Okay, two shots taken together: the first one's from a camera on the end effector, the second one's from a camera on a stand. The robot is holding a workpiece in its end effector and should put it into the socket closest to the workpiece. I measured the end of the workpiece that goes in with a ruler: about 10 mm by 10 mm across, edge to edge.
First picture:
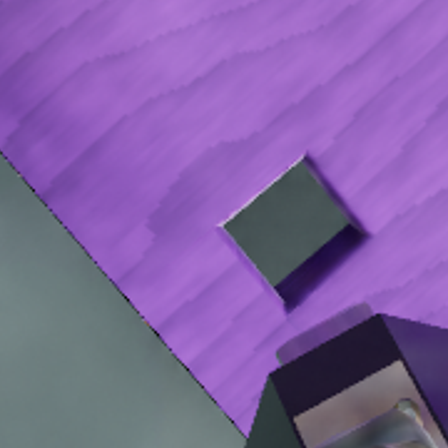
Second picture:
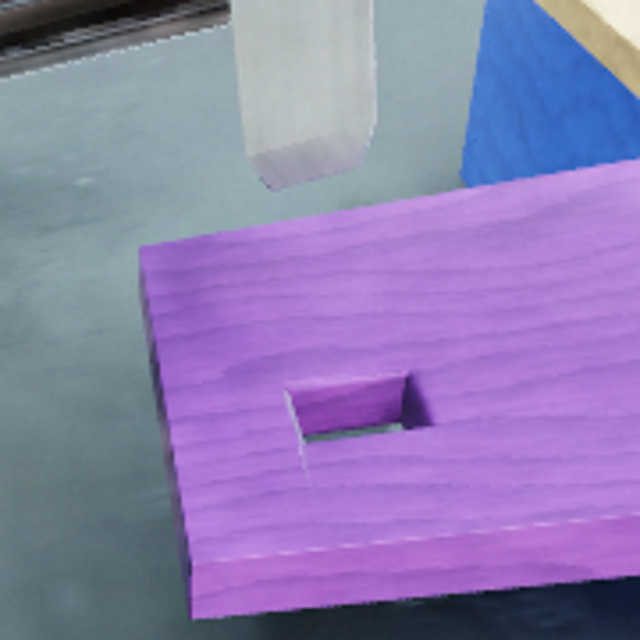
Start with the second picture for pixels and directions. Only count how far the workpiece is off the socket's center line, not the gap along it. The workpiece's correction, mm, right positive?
5.6 mm
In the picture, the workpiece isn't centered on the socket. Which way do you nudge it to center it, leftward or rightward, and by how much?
Rightward, 5.6 mm
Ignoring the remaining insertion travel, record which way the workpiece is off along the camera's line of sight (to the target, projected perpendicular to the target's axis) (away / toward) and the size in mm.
Toward, 2.7 mm
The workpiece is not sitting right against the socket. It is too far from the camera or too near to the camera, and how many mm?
Too near to the camera, by 2.7 mm.
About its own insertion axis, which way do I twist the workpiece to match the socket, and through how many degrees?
Counterclockwise, through 8 degrees.
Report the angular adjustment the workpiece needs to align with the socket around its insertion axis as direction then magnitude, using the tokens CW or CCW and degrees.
CCW 8
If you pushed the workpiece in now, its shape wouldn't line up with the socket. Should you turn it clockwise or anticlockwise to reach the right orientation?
Turn it anticlockwise.
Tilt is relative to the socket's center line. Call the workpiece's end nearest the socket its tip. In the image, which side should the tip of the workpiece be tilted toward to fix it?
Left
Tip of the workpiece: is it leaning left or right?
Right.
